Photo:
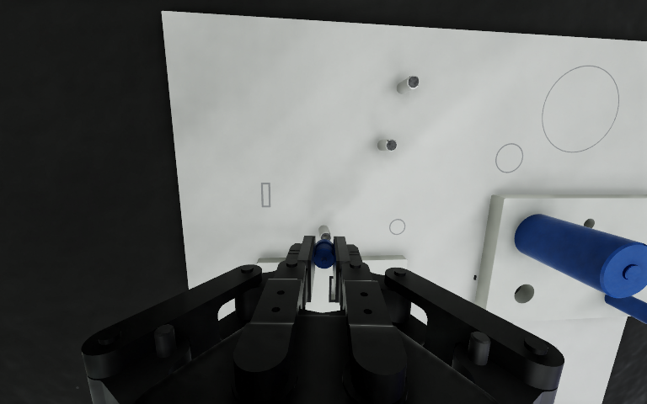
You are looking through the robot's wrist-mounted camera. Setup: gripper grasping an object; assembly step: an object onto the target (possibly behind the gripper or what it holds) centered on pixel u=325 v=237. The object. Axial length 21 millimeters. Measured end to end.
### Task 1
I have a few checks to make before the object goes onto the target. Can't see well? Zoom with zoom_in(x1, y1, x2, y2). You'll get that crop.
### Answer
zoom_in(260, 190, 360, 290)
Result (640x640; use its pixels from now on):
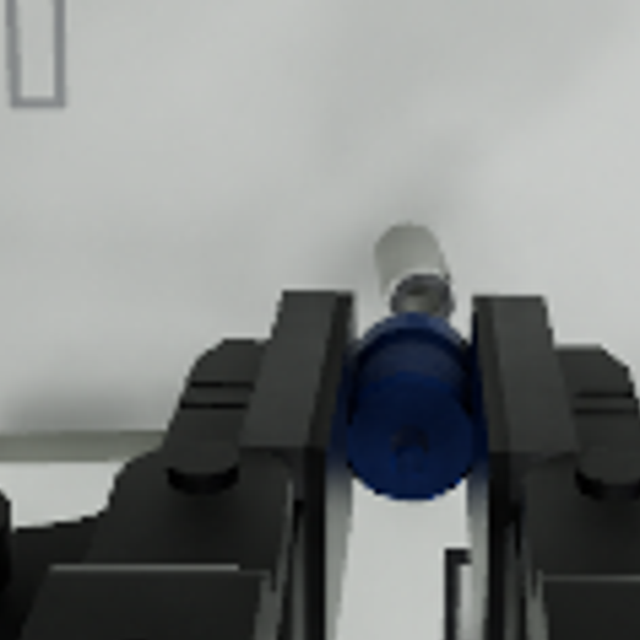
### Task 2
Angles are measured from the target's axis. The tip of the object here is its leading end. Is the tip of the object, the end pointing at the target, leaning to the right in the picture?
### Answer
Yes
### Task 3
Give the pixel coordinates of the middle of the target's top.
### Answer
(421, 303)
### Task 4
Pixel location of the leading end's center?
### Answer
(412, 370)
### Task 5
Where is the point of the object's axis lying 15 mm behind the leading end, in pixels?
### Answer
(410, 435)
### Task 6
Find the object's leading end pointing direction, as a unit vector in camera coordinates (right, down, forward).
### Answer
[0.01, -0.22, 0.98]
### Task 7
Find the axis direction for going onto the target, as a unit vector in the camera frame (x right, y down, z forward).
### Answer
[-0.09, -0.21, 0.97]
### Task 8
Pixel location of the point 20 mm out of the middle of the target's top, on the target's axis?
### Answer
(443, 374)
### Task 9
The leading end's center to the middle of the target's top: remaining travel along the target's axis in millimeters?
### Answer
18 mm
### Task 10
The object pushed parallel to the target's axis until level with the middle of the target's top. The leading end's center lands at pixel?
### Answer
(395, 305)
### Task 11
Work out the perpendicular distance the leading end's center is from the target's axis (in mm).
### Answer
3
